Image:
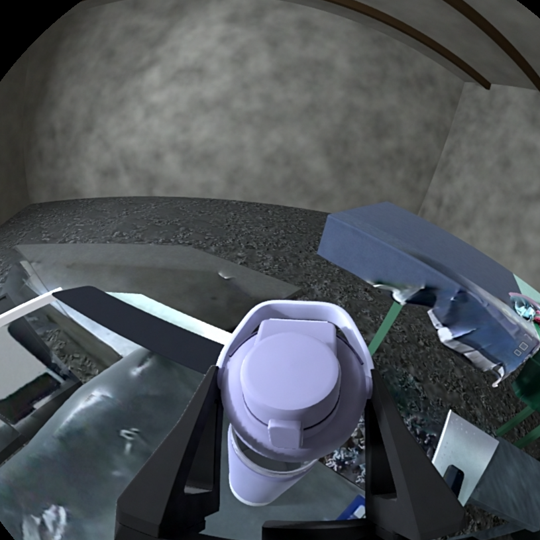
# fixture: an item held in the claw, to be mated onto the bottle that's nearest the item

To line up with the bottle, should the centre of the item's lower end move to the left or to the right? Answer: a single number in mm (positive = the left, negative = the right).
1

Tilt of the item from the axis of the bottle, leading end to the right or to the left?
Right

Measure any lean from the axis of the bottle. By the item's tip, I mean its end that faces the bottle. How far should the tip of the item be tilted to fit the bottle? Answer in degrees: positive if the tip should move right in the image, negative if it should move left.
-12°

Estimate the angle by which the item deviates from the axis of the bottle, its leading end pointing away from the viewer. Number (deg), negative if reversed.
5

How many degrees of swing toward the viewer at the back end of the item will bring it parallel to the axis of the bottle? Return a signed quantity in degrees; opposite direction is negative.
-5

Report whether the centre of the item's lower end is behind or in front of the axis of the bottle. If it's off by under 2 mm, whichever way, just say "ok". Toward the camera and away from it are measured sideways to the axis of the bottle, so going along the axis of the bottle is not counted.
ok

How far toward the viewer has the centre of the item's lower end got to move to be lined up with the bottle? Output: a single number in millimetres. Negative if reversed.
0
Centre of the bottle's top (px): (280, 427)
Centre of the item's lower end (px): (294, 398)
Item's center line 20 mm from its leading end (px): (293, 377)
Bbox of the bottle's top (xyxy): [230, 386, 328, 474]
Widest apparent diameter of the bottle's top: 100 px
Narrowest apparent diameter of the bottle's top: 87 px
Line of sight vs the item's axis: 29°
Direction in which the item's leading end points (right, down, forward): [0.00, 0.77, 0.64]
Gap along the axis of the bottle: 40 mm
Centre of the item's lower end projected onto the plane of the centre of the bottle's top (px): (281, 427)
